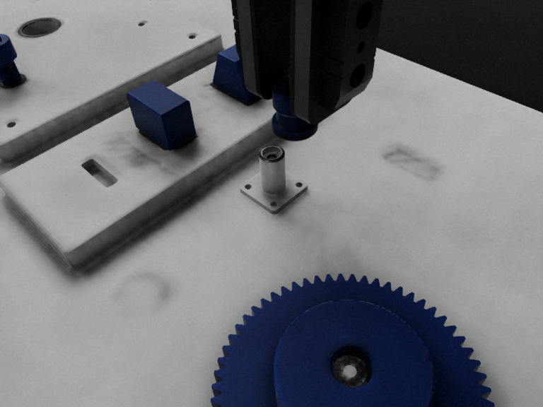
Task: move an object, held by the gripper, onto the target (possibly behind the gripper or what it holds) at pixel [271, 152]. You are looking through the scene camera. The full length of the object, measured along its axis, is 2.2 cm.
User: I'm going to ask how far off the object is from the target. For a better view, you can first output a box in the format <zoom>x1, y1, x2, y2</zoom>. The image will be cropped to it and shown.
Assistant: <zoom>240, 80, 360, 200</zoom>
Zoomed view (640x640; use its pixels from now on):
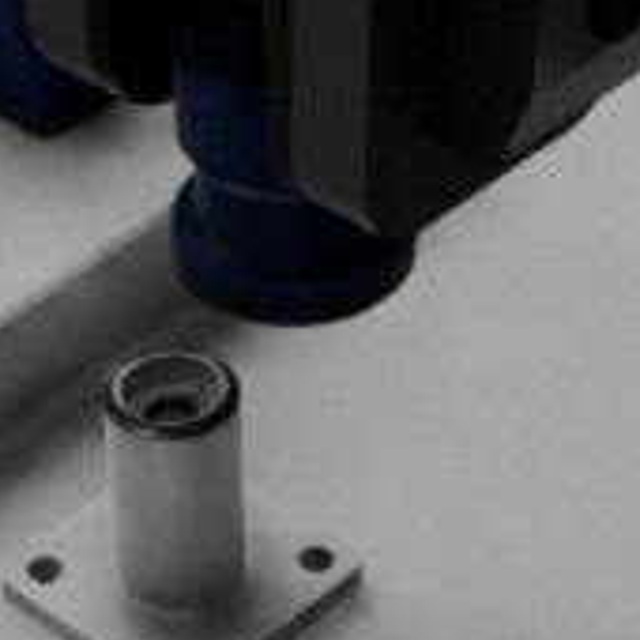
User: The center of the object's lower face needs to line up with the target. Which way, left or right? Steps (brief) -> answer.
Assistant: Leading end at (293, 254), target at (170, 387)
Gap along the axis ≈ 8.1 mm
Pushed straight on, it lands at (294, 361)
Its miss has a component of 124.9 px right
Scale that way ≈ 16.5 px/mm
Offset = 124.9 / 16.5 = 7.6 mm
=> Left
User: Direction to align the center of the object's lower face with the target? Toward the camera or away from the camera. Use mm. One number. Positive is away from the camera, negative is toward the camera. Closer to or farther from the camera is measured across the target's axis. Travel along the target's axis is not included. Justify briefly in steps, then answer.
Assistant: Leading end at (293, 254), target at (170, 387)
Gap along the axis ≈ 8.1 mm
Pushed straight on, it lands at (294, 361)
Its miss has a component of 22.1 px away from the camera
Scale that way ≈ 10.69 px/mm
Offset = 22.1 / 10.69 = 2.1 mm
=> -2.1
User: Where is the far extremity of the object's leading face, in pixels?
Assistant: (288, 181)
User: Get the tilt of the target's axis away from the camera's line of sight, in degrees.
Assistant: 50 degrees
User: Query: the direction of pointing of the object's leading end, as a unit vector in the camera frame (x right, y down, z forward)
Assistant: [0.03, 0.69, 0.72]
